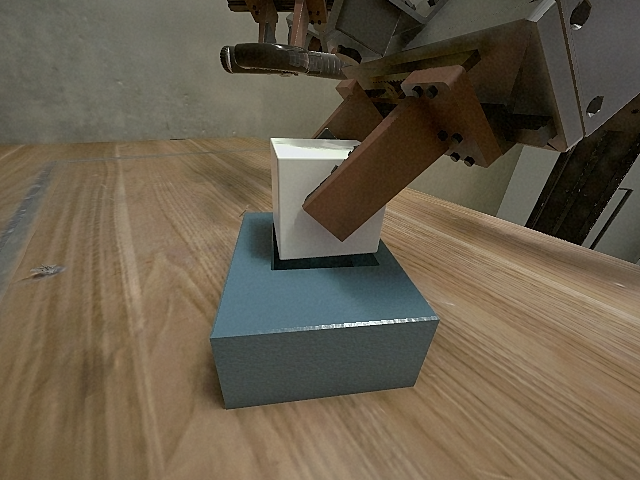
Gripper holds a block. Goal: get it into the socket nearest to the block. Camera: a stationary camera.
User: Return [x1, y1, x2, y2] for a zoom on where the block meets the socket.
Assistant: [190, 120, 420, 350]
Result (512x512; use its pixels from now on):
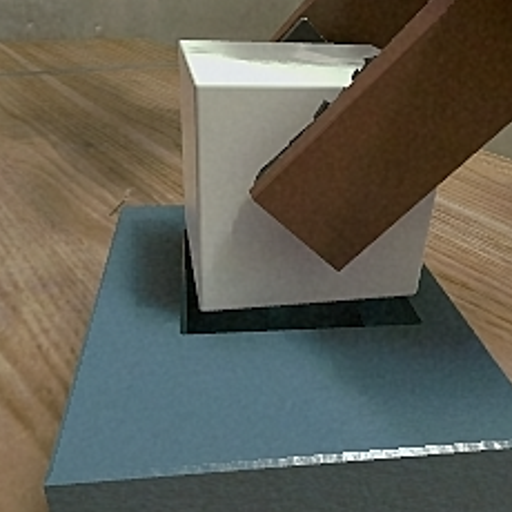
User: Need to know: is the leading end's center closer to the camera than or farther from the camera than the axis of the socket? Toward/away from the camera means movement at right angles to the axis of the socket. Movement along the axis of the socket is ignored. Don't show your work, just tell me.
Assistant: farther
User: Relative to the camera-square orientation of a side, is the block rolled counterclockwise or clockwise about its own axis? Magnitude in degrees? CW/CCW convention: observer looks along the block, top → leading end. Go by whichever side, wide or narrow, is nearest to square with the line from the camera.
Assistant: 15° counterclockwise
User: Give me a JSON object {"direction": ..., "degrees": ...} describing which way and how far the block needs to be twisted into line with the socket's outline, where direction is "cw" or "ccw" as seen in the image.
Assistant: {"direction": "cw", "degrees": 5}
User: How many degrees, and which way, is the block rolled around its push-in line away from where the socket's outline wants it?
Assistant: 5° counterclockwise.
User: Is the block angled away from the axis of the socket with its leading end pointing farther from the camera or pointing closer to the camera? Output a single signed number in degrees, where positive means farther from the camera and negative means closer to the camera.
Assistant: 1
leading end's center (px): (289,252)
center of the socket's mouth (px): (288,270)
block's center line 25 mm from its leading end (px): (294,167)
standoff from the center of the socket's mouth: 0.003 m
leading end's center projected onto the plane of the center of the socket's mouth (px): (288,263)
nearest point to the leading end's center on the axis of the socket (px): (288,260)
